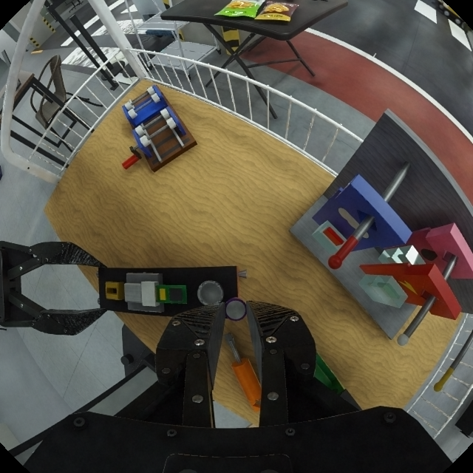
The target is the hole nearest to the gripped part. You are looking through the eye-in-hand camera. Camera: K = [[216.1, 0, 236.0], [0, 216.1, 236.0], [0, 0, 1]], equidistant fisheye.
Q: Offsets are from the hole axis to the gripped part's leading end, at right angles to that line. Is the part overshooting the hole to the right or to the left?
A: right

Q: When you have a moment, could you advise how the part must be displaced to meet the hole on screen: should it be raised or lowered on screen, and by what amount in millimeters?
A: Raised, 9.8 mm

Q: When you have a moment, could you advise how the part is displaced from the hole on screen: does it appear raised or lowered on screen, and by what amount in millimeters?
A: Lowered, 9.8 mm

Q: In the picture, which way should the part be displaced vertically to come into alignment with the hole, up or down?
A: Up
